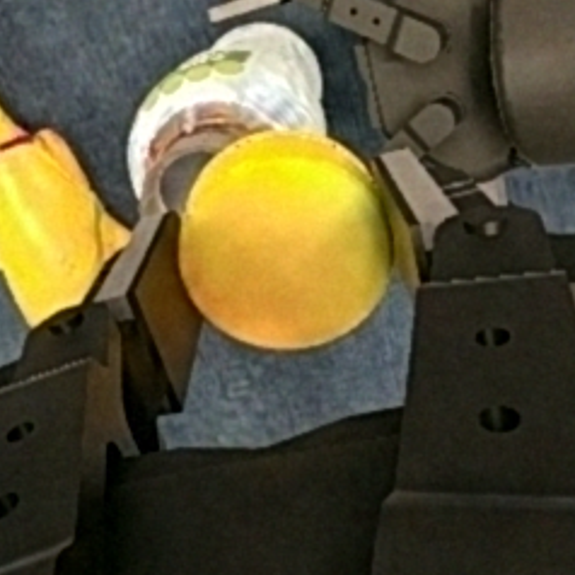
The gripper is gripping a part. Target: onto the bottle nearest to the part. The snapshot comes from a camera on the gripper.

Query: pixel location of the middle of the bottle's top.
(203, 210)
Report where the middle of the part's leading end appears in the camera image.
(283, 224)
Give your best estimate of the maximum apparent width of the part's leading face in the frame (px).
195 px
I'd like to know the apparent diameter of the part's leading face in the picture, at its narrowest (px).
178 px
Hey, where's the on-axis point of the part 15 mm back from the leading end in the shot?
(284, 256)
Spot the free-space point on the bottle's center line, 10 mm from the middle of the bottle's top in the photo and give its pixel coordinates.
(195, 225)
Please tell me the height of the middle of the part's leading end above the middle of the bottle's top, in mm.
26.4 mm
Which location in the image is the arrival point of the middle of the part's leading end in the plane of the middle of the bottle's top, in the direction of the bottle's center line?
(289, 184)
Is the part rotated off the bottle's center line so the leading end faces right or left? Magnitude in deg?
Left, 4.5°
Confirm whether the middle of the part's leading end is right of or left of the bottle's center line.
Right
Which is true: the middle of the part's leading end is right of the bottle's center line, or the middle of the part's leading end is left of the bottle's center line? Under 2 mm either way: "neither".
Right
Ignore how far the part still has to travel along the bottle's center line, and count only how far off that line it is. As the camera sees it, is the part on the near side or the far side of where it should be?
the near side
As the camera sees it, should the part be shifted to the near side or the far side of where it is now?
the far side
